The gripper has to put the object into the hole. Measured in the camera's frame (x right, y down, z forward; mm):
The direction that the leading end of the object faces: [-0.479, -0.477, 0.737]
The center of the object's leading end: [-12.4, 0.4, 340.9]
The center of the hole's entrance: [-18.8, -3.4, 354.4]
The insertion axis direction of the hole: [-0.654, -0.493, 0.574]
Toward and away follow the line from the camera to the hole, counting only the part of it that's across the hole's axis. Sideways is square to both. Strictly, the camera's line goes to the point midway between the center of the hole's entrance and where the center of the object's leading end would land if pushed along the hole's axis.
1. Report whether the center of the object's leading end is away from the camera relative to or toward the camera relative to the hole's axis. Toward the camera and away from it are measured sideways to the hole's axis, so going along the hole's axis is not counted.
toward

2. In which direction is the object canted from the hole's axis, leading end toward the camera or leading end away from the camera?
away

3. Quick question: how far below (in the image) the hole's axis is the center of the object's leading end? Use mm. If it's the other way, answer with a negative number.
-1
